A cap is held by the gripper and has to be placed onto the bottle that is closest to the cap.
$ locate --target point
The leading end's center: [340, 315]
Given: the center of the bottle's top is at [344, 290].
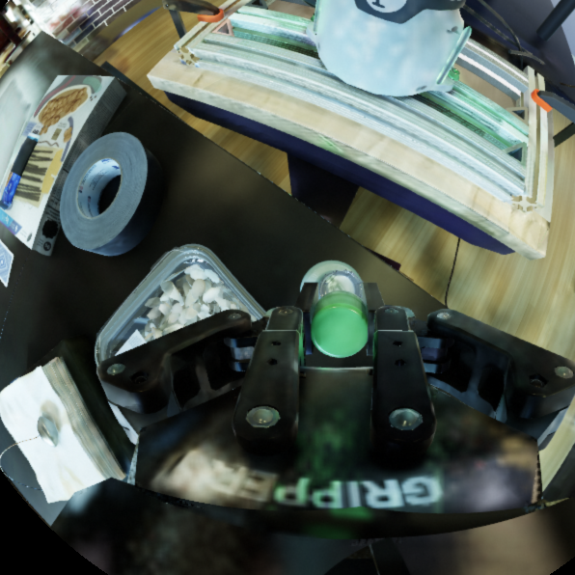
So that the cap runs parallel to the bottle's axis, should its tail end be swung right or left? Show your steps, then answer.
Leading end at [340, 315]
20 mm back along its center line: [339, 332]
If it were straight, that would be at [346, 319]
The difference has a component of 6.4 px left
At about 2.46 px/mm, that's 6.4 / 2.46 = 2.6 mm
Its tail end leans asin(2.6 / 20) = 7° that way, so its leading end points right
=> Right
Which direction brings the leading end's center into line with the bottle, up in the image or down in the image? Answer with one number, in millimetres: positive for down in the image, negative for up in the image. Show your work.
Leading end at [340, 315], bottle at [344, 290]
Gap along the axis ≈ 7.4 mm
Pushed straight on, it lands at [338, 314]
Its miss has a component of 24.6 px down in the image
Scale that way ≈ 1.98 px/mm
Offset = 24.6 / 1.98 = 12.4 mm
=> -12.4
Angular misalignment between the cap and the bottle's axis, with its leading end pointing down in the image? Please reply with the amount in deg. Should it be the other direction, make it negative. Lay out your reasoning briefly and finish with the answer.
Leading end at [340, 315]
20 mm back along its center line: [339, 332]
If it were straight, that would be at [346, 319]
The difference has a component of 13.4 px down in the image
At about 2.43 px/mm, that's 13.4 / 2.43 = 5.5 mm
Its tail end leans asin(5.5 / 20) = 16° that way, so its leading end points up in the image
=> -16
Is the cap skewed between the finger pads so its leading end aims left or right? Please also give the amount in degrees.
0°
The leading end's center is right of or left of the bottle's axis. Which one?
Left
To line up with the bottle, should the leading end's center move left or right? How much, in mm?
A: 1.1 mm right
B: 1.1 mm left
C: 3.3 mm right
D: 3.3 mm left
C
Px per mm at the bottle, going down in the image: 2.0
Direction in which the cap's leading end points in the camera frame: [0.05, -0.08, 1.00]
